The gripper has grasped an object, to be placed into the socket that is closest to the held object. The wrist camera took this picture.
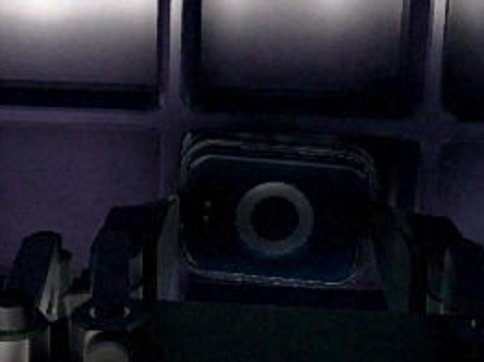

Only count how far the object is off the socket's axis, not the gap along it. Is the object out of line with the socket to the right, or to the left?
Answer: left
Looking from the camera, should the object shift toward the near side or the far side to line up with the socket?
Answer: Far side
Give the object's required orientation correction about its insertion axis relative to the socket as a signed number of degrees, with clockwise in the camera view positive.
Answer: -3°
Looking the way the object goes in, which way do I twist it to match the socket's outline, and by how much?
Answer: Counterclockwise, 3°
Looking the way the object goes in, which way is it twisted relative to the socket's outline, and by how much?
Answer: Clockwise, 3°
